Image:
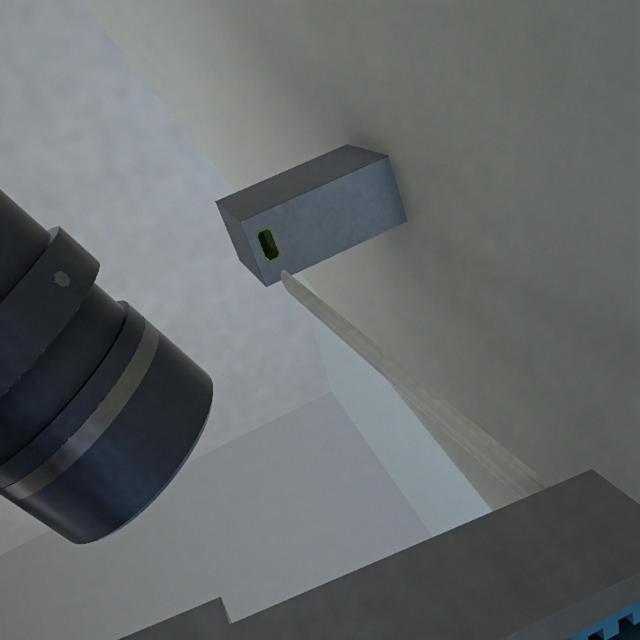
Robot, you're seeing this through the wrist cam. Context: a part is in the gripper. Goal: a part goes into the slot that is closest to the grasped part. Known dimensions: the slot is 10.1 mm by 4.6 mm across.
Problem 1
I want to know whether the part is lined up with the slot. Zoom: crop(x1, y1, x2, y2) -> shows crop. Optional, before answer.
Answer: crop(230, 190, 350, 310)
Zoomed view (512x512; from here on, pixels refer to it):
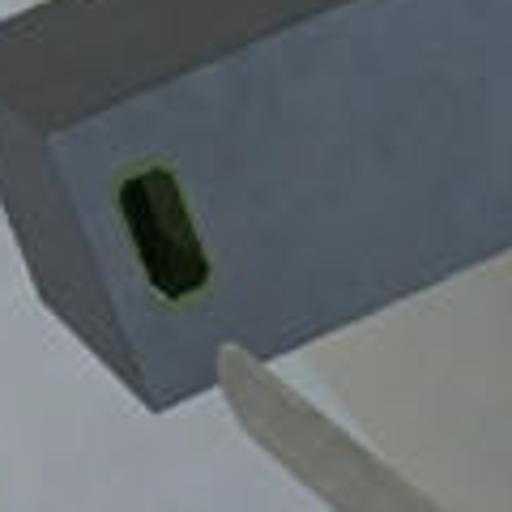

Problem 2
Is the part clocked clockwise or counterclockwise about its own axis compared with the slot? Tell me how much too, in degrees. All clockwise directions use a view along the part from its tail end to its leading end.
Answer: 4° clockwise

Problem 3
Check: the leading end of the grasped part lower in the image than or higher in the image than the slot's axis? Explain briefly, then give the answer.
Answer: Leading end at [229, 379], slot at [164, 234]
Gap along the axis ≈ 24.5 mm
Pushed straight in, it lands at [132, 291]
Its miss has a component of 54.3 px down in the image
Scale that way ≈ 12.86 px/mm
Offset = 54.3 / 12.86 = 4.2 mm
Answer: lower

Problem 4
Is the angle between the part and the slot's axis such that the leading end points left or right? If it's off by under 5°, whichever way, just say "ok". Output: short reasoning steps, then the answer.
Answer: Leading end at [229, 379]
20 mm back along its center line: [329, 464]
If it were straight, that would be at [325, 465]
The difference has a component of 4.2 px right
At about 15.14 px/mm, that's 4.2 / 15.14 = 0.3 mm
Its tail end leans asin(0.3 / 20) = 1° that way, so its leading end points left
Answer: ok
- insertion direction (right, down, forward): [-0.35, -0.32, 0.88]
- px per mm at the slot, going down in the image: 12.9
